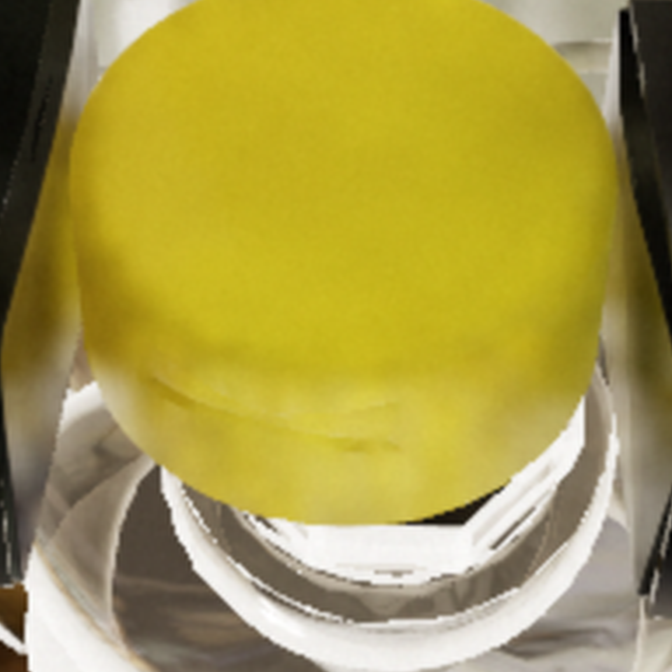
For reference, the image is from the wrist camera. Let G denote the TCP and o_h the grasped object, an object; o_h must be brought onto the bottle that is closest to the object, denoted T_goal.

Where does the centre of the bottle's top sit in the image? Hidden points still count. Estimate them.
(394, 355)
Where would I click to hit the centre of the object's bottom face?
(340, 314)
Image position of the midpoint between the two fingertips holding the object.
(348, 76)
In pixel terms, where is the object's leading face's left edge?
(81, 314)
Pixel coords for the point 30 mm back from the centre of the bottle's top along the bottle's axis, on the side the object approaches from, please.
(409, 241)
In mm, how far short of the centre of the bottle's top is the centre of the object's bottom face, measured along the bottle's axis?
Can't tell exactly from nearly end-on: roughly 7 to 26 mm. A look from the side would settle it.
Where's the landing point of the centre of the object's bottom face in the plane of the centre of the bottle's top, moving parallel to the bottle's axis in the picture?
(339, 353)
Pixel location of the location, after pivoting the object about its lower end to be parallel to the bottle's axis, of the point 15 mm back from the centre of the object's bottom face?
(342, 255)
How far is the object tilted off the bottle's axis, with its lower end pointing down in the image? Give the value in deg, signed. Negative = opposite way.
24.9
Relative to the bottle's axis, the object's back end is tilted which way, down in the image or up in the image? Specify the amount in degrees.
up, 24.9 deg
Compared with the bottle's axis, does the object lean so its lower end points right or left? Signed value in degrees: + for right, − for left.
-0.5
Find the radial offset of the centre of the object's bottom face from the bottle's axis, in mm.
4 mm
